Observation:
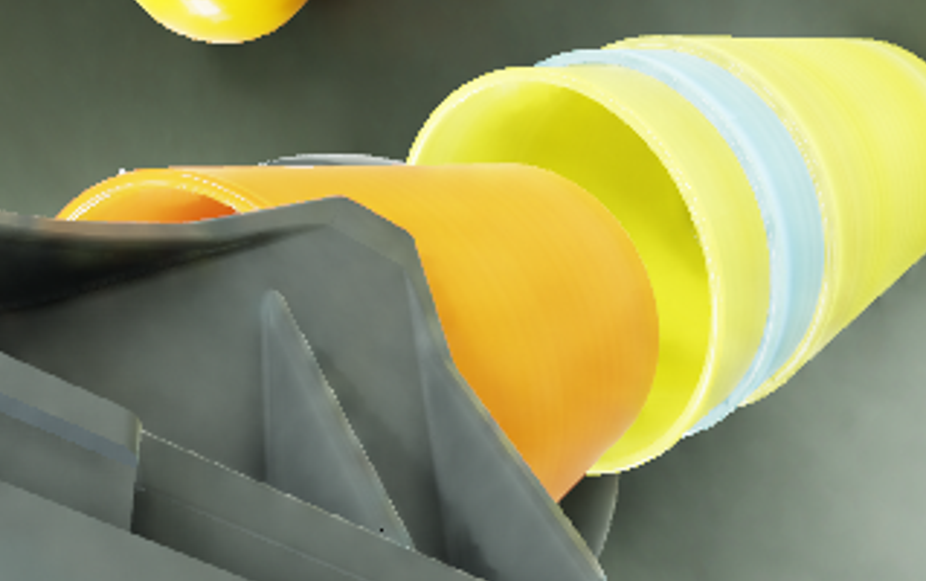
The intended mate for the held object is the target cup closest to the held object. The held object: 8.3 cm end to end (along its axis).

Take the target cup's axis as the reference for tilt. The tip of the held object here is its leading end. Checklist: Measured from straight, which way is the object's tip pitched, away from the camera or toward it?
The tip is pitched 8° away from the camera.

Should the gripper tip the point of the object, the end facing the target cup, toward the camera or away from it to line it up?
Toward the camera

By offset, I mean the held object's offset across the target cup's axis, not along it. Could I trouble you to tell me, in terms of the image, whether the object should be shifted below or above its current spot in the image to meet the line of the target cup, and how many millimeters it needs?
Above, 5.2 mm

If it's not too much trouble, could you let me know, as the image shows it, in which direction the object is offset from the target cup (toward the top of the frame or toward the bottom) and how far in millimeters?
Toward the bottom of the frame, 5.2 mm

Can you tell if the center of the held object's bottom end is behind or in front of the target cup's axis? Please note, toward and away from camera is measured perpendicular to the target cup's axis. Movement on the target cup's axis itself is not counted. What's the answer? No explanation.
In front

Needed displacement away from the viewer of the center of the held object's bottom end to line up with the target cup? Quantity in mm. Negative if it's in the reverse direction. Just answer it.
+4.3

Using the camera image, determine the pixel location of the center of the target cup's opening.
(543, 277)

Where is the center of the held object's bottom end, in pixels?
(527, 314)

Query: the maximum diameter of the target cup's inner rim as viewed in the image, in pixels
393 px

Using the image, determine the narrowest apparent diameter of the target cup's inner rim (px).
289 px

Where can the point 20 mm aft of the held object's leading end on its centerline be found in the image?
(462, 342)

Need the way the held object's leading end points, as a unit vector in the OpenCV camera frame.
[0.61, -0.23, 0.76]

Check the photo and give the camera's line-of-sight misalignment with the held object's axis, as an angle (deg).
37°

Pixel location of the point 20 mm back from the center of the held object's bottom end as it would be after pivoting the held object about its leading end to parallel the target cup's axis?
(450, 345)

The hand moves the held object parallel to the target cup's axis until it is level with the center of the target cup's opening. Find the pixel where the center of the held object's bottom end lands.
(570, 297)
